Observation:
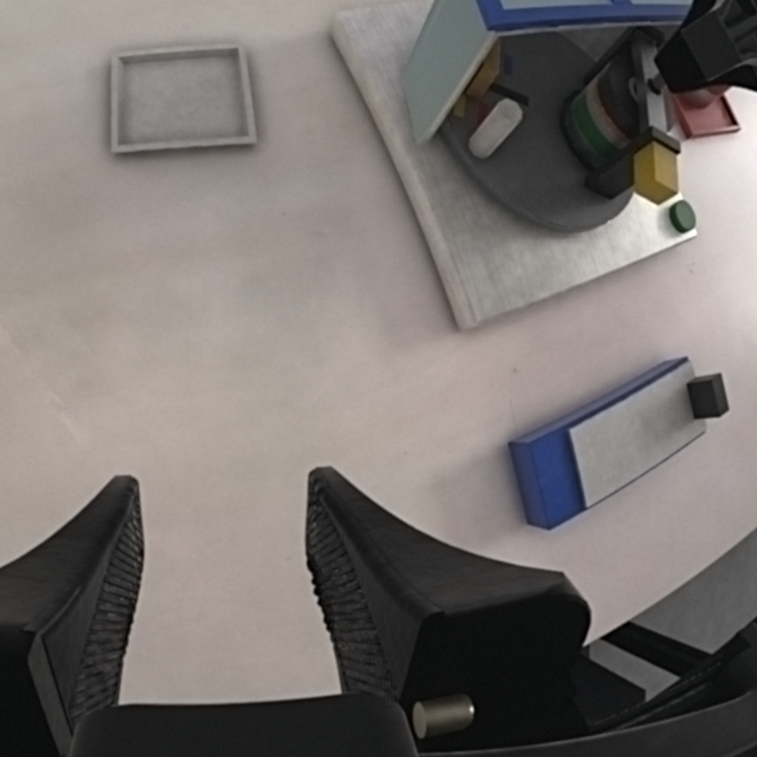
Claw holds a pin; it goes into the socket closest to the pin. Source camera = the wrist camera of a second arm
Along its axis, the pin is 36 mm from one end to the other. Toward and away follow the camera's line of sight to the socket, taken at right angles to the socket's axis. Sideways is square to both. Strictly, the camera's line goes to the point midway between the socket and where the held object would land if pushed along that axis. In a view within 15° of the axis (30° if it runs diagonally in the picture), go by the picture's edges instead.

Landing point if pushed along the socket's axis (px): (654, 86)
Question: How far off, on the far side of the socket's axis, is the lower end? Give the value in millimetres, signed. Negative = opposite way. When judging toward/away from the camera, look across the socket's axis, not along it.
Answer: 0.0
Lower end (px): (656, 84)
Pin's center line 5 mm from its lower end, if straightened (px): (661, 80)
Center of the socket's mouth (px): (653, 86)
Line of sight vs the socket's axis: 56°
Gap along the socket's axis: 2.3 mm
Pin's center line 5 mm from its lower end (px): (661, 80)
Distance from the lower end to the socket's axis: 0.3 mm
